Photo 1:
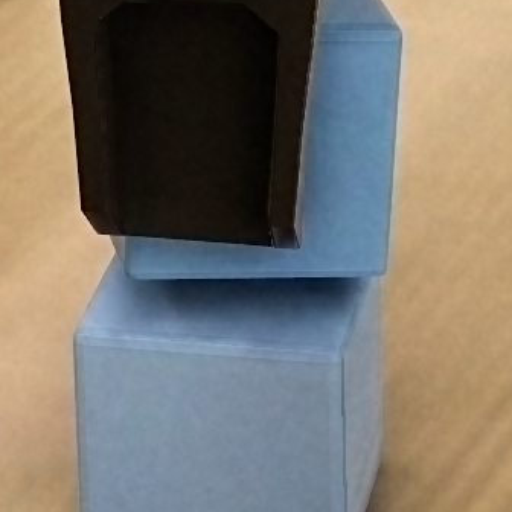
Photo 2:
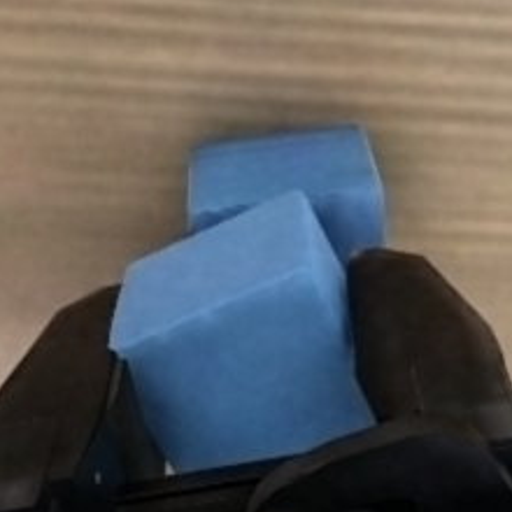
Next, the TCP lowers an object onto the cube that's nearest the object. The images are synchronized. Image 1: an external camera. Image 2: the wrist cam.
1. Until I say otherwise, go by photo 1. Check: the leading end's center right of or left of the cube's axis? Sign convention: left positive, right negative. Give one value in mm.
-1
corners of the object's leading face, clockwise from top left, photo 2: (122, 266), (300, 184), (381, 341), (210, 414)
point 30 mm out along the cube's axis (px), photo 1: (226, 20)
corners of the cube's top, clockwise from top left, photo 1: (127, 221), (385, 238), (340, 349), (66, 329)
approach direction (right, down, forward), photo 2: [-0.05, -0.40, 0.91]
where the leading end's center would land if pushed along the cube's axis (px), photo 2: (252, 293)
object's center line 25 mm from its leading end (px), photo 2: (250, 390)
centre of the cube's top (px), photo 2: (293, 284)
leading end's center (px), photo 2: (253, 304)
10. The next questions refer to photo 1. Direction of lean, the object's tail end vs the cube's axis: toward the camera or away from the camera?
away
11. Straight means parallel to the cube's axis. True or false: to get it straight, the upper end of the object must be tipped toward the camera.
True
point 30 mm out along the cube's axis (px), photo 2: (312, 394)
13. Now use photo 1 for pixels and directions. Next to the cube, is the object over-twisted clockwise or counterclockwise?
counterclockwise
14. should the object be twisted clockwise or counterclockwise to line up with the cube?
clockwise
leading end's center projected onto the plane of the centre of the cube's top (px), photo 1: (234, 258)
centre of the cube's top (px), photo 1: (229, 282)
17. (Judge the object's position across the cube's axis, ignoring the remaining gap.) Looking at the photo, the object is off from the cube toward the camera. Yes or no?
No
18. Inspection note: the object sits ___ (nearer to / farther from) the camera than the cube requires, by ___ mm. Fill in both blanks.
Farther from, 6 mm
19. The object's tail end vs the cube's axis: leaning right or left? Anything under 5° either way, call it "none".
none
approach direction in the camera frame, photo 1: [0.01, 0.93, 0.37]
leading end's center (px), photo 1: (234, 230)
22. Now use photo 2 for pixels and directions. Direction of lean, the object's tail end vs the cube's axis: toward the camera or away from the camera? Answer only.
toward
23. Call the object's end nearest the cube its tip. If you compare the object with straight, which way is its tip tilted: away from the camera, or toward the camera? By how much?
Away from the camera, 3.1 degrees
